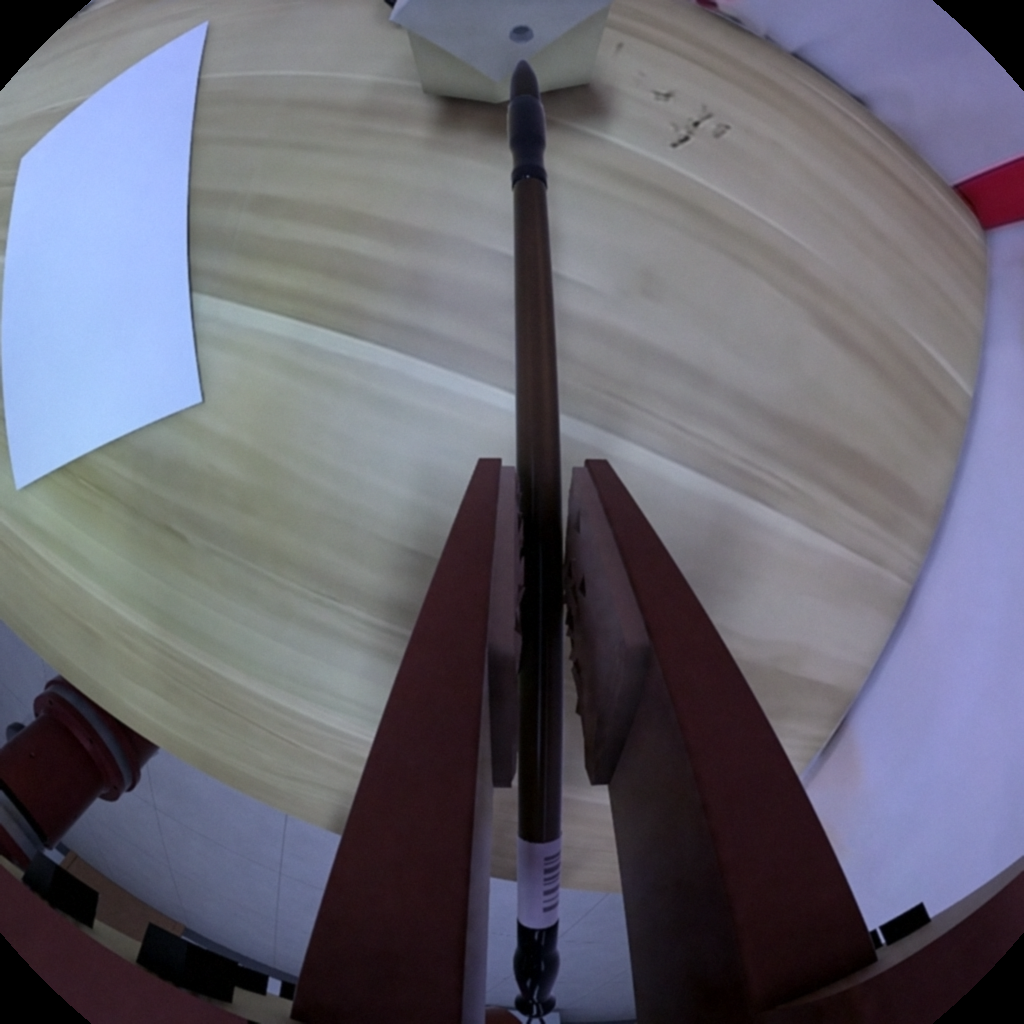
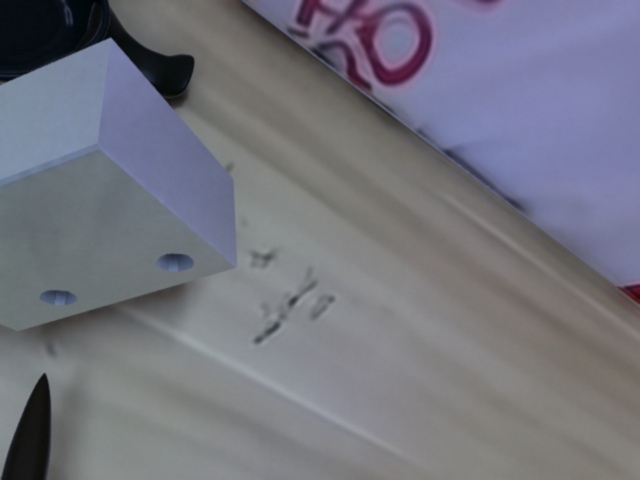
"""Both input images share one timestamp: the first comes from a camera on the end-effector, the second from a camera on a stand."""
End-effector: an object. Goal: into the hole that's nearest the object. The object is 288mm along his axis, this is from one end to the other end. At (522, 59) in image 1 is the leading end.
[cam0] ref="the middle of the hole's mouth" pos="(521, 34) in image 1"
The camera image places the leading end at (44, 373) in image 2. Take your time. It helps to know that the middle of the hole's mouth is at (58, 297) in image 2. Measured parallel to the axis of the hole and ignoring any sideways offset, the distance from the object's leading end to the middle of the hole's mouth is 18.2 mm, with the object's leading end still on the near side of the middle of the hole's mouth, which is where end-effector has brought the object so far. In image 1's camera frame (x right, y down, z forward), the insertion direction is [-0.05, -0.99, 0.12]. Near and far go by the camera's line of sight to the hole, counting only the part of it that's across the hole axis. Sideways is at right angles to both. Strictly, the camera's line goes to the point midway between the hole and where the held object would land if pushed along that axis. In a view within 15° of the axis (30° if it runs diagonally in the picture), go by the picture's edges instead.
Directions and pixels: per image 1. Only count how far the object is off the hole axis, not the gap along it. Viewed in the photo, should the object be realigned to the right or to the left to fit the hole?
Right
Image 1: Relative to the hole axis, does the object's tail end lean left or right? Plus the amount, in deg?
left, 2°
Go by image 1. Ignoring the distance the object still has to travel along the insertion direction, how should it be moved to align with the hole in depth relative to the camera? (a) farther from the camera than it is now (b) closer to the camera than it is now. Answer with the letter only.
b
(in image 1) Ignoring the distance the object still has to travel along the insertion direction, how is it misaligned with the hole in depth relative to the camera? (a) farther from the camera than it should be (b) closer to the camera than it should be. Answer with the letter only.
a
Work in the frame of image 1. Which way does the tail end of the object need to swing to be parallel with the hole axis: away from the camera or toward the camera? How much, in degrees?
away, 1°
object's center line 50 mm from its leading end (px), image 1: (526, 134)
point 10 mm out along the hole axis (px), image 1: (523, 44)
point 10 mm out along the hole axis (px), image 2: (53, 335)
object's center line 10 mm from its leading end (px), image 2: (36, 417)
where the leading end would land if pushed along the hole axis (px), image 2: (55, 302)
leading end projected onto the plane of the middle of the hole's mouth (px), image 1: (519, 40)
